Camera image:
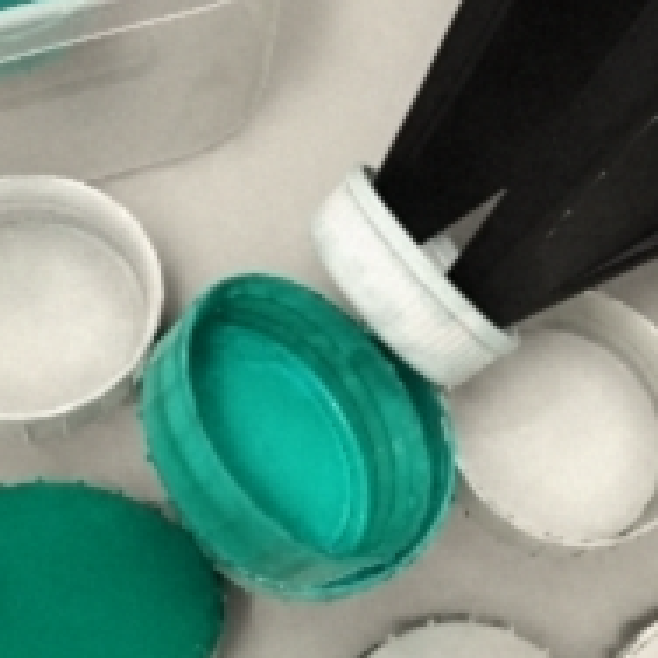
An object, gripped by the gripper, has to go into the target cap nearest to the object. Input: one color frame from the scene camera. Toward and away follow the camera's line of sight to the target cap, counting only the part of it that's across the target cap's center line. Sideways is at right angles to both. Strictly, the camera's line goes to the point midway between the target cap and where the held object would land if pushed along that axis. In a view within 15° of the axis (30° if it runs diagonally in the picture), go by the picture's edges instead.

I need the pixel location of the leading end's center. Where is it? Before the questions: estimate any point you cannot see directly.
[378, 306]
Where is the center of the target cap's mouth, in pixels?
[317, 411]
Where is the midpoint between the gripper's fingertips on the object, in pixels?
[409, 270]
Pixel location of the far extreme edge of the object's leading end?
[398, 299]
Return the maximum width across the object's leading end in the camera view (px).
223 px
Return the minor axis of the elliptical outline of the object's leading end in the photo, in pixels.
43 px
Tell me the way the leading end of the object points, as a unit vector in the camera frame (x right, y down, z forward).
[-0.68, 0.61, 0.41]
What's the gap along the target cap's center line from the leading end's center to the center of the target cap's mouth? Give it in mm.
16.1 mm
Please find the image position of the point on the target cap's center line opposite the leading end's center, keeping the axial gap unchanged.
[407, 350]
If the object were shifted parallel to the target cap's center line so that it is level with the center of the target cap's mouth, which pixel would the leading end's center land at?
[290, 369]
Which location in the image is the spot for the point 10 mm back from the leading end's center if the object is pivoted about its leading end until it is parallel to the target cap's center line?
[438, 262]
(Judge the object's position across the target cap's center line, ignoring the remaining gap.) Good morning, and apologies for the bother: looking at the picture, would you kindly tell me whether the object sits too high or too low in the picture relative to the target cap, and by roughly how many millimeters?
Too high, by 6.2 mm
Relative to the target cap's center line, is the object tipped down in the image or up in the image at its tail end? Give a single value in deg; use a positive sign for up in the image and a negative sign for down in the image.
+5.8
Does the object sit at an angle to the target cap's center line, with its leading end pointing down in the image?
Yes
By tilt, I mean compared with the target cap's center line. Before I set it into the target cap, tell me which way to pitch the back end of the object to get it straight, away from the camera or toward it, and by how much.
Toward the camera by 20.5°
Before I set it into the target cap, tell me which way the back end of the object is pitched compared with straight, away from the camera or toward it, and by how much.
Away from the camera by 20.5°
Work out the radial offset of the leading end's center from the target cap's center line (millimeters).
6.2 mm
